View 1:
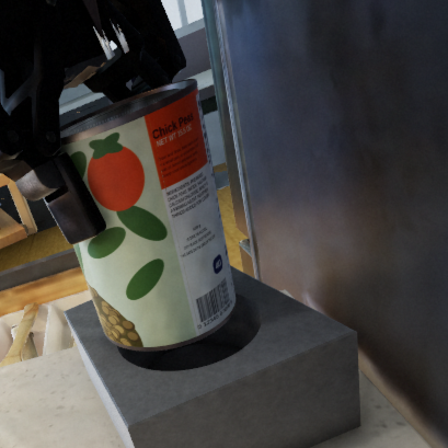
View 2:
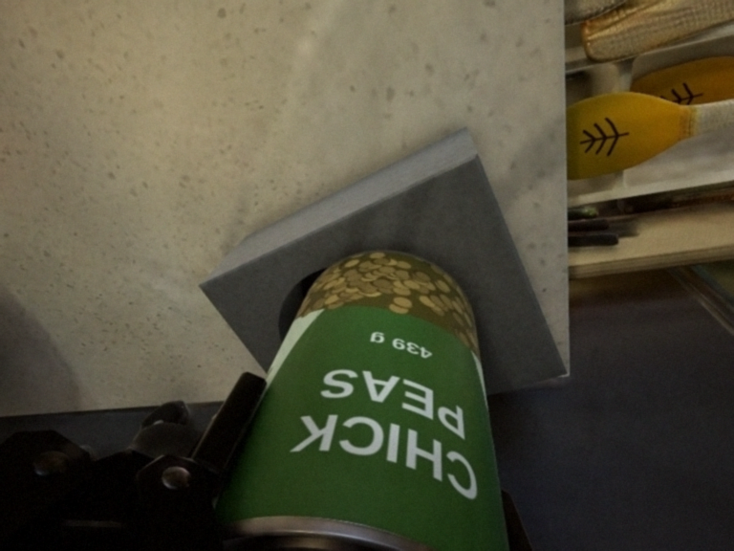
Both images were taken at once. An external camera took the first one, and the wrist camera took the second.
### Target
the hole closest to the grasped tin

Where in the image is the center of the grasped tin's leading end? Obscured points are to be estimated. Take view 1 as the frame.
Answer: (166, 312)
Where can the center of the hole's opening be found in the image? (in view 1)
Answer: (184, 326)
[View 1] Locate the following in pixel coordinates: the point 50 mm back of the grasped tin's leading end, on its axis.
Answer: (144, 233)
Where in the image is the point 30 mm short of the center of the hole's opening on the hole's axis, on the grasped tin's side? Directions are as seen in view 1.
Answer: (172, 278)
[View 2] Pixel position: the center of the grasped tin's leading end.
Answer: (386, 326)
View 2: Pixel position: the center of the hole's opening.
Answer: (358, 338)
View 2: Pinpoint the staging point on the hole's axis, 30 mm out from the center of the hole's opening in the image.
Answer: (347, 384)
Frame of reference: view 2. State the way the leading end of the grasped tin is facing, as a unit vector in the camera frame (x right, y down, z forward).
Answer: [0.14, -0.48, 0.87]
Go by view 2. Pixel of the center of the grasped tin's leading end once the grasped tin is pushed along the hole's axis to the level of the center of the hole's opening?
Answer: (387, 322)
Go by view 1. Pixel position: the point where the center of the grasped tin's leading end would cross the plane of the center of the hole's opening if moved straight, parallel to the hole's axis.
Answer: (167, 316)
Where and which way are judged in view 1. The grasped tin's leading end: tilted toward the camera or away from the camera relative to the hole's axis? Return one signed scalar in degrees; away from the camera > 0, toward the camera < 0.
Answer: 0
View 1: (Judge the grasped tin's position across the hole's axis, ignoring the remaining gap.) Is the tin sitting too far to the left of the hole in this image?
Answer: Yes
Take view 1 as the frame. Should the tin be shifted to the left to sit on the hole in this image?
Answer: No
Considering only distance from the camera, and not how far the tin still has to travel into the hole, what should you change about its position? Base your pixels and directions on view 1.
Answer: Move it closer to the camera
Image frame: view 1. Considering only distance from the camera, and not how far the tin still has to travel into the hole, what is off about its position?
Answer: It is too far from the camera
